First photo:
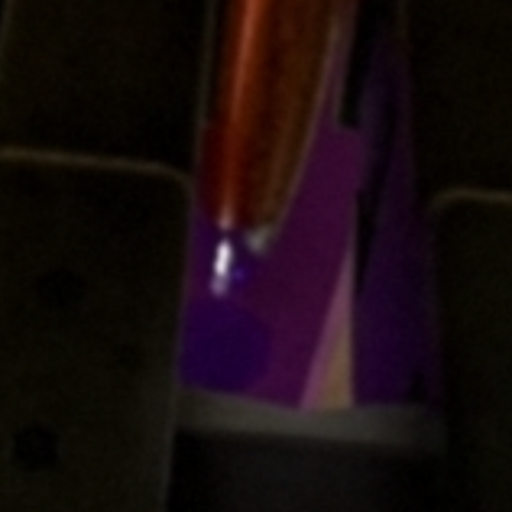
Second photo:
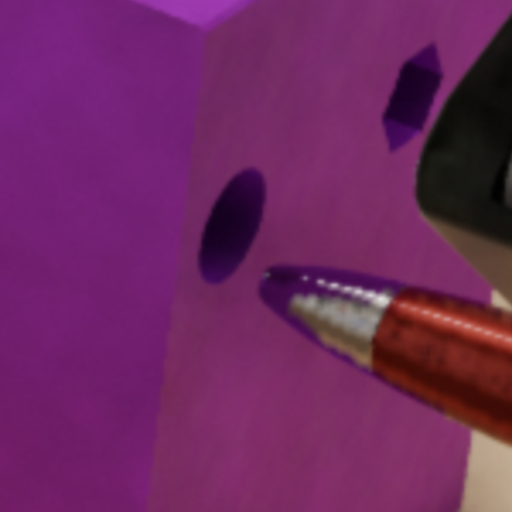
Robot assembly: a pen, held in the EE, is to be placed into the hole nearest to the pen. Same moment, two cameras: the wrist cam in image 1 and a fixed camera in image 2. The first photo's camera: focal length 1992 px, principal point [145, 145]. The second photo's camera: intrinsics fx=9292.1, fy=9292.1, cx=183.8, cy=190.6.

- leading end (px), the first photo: [226, 286]
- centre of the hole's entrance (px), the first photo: [212, 346]
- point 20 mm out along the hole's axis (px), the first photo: [230, 221]
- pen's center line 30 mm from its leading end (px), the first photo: [256, 87]
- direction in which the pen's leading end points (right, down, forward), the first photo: [-0.06, 0.67, 0.74]
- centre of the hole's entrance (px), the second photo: [232, 226]
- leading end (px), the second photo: [266, 281]
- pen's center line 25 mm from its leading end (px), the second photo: [481, 367]
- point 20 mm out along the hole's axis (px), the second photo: [404, 296]
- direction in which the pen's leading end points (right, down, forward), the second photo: [-0.84, -0.33, 0.43]
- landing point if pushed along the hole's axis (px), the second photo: [227, 265]
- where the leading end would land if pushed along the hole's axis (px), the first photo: [222, 312]

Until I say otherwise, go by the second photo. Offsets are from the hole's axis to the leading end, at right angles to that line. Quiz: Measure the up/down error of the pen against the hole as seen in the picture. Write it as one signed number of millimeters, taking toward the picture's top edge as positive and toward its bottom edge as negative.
-3.8 mm

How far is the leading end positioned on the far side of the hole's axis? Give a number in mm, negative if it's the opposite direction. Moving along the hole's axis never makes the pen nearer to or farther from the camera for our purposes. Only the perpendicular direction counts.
2.7

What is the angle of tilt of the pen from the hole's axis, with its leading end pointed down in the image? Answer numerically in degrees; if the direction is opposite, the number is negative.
1
